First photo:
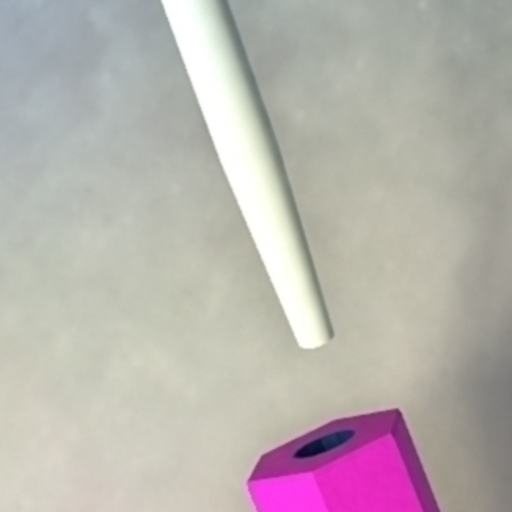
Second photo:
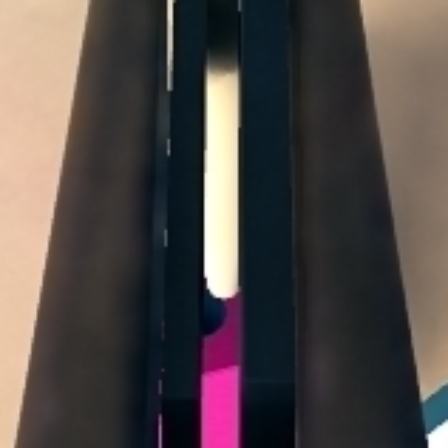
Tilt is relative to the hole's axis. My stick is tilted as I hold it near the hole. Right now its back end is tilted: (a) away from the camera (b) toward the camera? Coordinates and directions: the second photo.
b
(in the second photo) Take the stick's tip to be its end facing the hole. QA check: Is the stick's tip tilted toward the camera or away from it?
The tip is tilted 15° away from the camera.
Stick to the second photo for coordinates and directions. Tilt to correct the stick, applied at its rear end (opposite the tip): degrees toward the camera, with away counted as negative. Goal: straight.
-15°
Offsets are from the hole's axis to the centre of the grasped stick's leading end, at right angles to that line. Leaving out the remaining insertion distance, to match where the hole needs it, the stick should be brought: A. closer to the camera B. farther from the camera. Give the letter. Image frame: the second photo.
B
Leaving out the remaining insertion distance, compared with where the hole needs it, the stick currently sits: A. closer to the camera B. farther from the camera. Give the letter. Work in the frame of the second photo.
A
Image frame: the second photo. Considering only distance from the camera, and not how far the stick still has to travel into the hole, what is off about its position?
It is too close to the camera
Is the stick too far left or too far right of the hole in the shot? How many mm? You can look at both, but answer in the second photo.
Right, 3 mm
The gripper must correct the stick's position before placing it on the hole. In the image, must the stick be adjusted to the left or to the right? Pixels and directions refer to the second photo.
To the left
